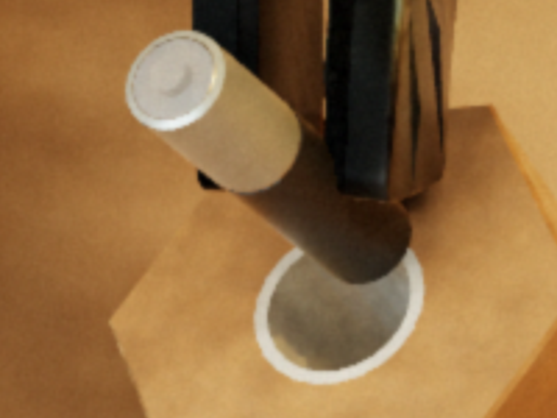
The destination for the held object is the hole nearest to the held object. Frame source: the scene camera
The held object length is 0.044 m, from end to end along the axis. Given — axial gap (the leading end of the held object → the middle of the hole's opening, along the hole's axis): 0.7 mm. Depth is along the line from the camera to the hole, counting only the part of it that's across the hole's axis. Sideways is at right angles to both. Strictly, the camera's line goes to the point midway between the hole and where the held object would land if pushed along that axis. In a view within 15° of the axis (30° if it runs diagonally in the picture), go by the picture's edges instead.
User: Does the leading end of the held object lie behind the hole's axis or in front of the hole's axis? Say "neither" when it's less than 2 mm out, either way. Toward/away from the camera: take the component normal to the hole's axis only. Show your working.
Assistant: Leading end at (367,240), hole at (338,303)
Gap along the axis ≈ 0.7 mm
Pushed straight in, it lands at (369,243)
Its miss has a component of 28.5 px away from the viewer
Scale that way ≈ 7.65 px/mm
Offset = 28.5 / 7.65 = 3.7 mm
=> Behind

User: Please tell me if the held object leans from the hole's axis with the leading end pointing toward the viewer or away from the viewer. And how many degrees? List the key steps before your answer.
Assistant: If it were straight, the held object would be seen about 39° from end-on
It's seen about 34° from end-on
Its back end leans 39 - 34 = 5° toward the viewer, so its leading end points away from the viewer
=> Away, 5 degrees

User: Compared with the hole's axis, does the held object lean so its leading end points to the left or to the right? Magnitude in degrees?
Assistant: Right, 7 degrees

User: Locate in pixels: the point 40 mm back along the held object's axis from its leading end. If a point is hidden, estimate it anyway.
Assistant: (186,87)

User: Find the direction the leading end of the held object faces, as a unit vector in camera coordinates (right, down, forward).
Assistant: [0.41, 0.33, 0.85]

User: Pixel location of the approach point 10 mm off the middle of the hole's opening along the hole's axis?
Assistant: (300,255)
